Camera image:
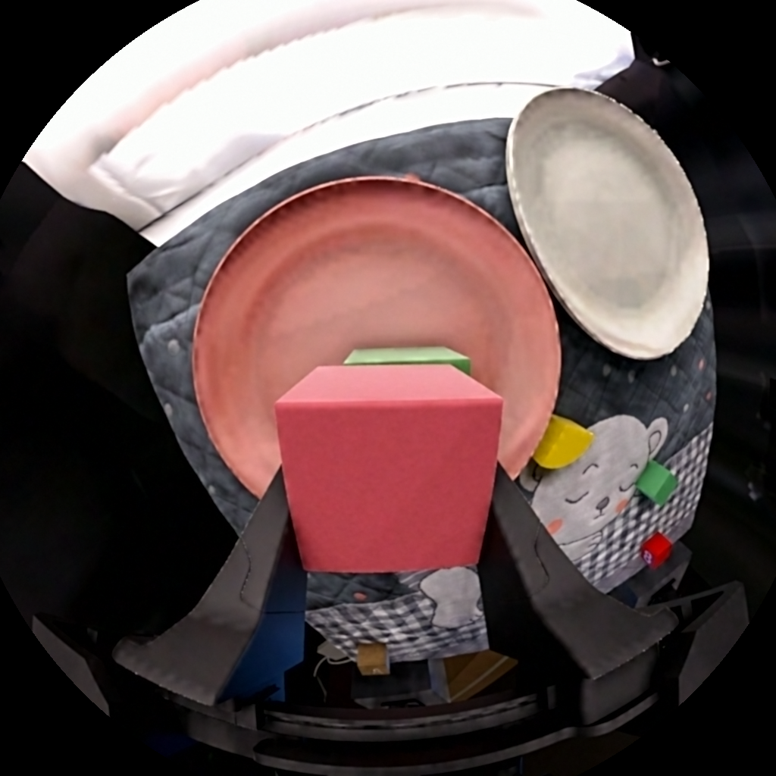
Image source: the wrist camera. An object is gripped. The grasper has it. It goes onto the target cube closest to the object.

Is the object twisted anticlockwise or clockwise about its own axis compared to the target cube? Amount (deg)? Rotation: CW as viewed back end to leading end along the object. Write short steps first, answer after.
Across its leading end, its midline runs from (321, 429) to (448, 426)
Matched to the target cube, that would run from (321, 431) to (448, 425)
So it's rolled about 1° clockwise
=> 1° clockwise
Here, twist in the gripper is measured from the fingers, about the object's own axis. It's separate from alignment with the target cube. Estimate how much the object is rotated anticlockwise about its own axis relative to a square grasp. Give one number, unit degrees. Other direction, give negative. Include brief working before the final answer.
Across its leading end, its midline runs from (321, 429) to (448, 426)
Square in the fingers, that would run from (321, 430) to (448, 425)
So it's rolled about 1° clockwise
=> -1
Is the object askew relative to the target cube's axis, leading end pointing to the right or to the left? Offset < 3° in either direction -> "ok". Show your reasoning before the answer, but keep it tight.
Leading end at (385, 428)
30 mm back along its center line: (388, 465)
If it were straight, that would be at (387, 465)
The difference has a component of 0.9 px to the right
At about 3.42 px/mm, that's 0.9 / 3.42 = 0.3 mm
Its back end leans asin(0.3 / 30) = 1° that way, so its leading end points to the left
=> ok
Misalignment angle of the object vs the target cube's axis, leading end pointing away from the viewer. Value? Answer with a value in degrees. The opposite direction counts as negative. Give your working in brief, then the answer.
If it were straight, the object would be seen about 21° from end-on
It's seen about 21° from end-on
Its back end leans 21 - 21 = 0°
=> 0
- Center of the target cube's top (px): (409, 422)
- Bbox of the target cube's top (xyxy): [341, 358, 472, 479]
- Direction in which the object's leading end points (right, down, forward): [-0.04, -0.23, 0.97]
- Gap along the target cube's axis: 3.2 mm
